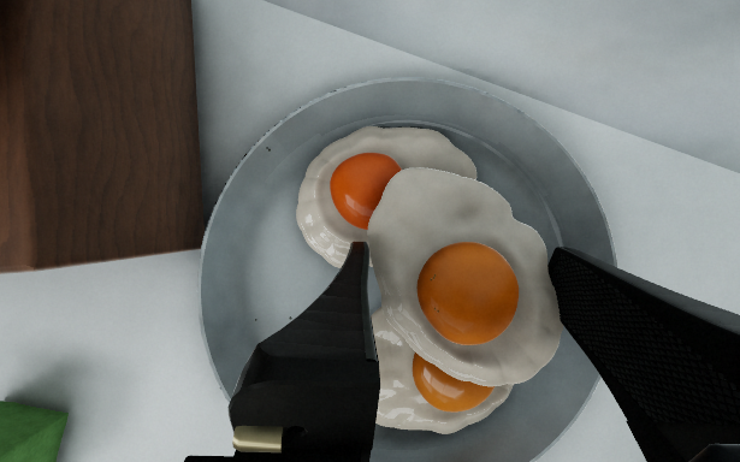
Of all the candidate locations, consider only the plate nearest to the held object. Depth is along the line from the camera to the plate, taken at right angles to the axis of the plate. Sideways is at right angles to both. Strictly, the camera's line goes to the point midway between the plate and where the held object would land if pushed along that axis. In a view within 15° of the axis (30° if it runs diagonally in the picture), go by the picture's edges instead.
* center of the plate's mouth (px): (412, 286)
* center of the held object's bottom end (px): (461, 272)
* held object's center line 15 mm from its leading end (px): (478, 275)
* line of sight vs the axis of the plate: 17°
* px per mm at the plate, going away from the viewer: 2.3
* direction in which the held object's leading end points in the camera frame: [-0.05, 0.13, 0.99]
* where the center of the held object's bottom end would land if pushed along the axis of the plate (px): (456, 271)
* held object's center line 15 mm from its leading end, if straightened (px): (478, 279)
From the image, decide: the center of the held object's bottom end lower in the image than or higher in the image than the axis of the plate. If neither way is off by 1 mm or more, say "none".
higher
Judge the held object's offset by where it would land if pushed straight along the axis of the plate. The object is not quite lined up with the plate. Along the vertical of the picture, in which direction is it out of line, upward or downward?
Upward
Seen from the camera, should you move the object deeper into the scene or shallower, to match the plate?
Shallower
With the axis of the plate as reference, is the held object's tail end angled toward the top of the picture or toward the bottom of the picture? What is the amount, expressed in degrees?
up, 6°
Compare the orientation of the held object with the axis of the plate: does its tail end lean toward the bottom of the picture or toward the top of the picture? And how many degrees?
up, 6°
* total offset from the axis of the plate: 20.2 mm
